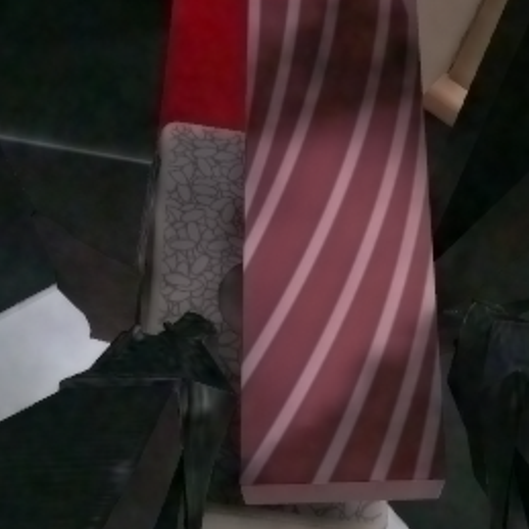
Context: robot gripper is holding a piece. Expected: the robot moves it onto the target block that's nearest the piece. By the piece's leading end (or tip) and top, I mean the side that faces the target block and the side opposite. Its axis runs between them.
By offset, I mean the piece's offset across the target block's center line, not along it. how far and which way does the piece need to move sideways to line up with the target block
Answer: 6 mm left

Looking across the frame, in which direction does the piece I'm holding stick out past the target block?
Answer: To the right.

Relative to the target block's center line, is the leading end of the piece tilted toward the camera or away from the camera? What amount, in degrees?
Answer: Away, 13°

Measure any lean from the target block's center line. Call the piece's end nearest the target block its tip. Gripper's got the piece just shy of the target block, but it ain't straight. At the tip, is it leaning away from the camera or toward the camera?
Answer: Away

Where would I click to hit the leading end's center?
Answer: (337, 243)

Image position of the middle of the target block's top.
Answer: (271, 297)

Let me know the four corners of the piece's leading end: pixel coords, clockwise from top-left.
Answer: (252, 28), (414, 24), (438, 502), (245, 504)

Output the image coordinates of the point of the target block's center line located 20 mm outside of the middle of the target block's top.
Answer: (304, 218)

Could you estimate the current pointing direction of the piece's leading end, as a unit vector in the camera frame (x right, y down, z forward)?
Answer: [0.04, 0.40, 0.92]

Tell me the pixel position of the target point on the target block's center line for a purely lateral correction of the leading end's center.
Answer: (298, 231)

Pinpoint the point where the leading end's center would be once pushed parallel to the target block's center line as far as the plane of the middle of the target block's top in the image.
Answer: (307, 308)

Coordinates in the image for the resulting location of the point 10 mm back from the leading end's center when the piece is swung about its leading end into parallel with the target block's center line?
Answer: (358, 200)

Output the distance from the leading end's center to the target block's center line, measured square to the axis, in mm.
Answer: 6 mm
